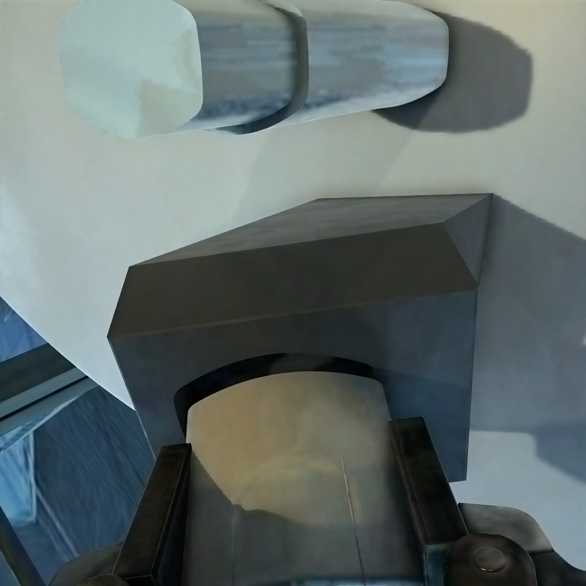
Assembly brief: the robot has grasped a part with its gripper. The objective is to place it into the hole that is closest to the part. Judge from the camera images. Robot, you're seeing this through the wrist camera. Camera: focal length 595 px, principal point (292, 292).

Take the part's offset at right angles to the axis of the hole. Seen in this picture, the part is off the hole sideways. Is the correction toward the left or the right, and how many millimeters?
Toward the left, 2.1 mm
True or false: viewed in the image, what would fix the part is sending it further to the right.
False
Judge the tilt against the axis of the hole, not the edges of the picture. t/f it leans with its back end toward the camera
false
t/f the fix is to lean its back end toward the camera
true
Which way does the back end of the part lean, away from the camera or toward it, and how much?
Away from the camera, 5 degrees.
